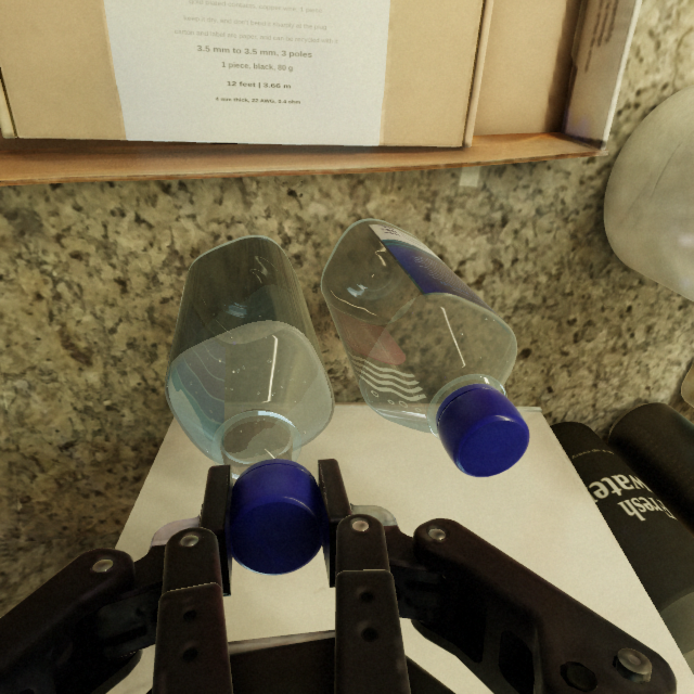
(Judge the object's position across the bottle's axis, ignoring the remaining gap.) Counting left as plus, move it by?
4.9 mm
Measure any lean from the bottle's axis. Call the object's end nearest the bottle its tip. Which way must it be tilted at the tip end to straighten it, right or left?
left
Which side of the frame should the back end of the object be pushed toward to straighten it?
Right
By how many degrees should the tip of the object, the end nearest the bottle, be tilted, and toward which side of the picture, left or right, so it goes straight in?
3° to the left
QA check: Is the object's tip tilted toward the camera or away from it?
The tip is tilted 10° away from the camera.
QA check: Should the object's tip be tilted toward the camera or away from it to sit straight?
The tip should be tilted 10° toward the camera.
